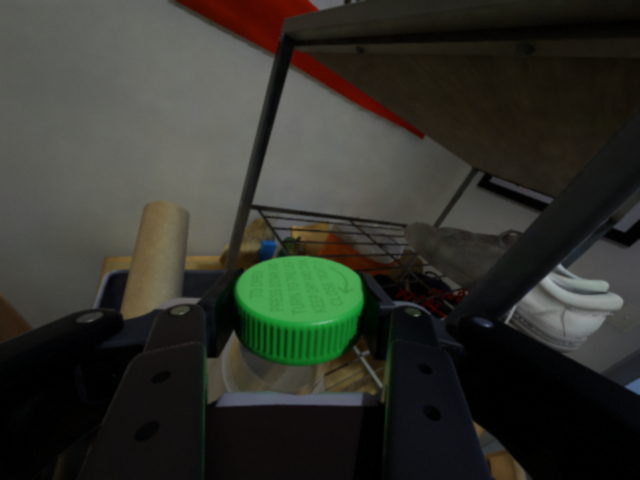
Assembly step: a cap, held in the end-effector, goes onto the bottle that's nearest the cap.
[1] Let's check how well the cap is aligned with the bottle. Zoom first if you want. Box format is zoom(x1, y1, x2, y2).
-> zoom(140, 200, 380, 440)
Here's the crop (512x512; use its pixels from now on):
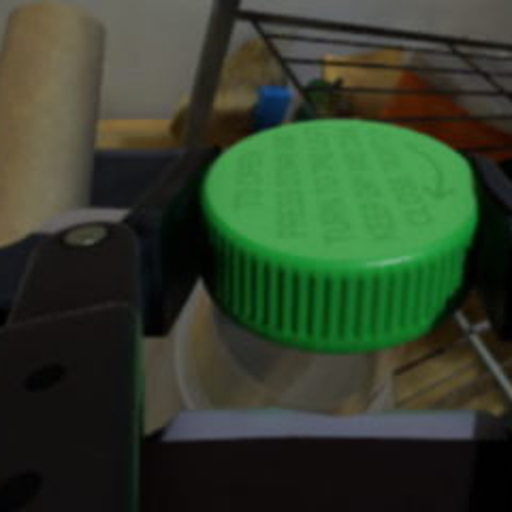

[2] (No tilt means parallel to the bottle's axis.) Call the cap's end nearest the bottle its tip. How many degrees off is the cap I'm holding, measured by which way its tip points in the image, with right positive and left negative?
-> 20°

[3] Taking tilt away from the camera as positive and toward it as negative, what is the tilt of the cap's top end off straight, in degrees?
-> +3°

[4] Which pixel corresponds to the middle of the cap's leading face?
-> (343, 239)

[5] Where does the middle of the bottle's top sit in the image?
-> (313, 295)

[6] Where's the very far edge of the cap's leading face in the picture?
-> (377, 175)

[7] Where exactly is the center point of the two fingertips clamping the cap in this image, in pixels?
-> (345, 185)

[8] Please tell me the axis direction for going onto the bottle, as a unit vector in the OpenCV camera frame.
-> [-0.38, 0.82, 0.43]

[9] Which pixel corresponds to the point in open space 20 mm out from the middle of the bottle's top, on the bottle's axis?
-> (341, 238)

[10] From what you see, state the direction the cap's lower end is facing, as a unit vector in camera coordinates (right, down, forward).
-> [-0.07, 0.94, 0.33]
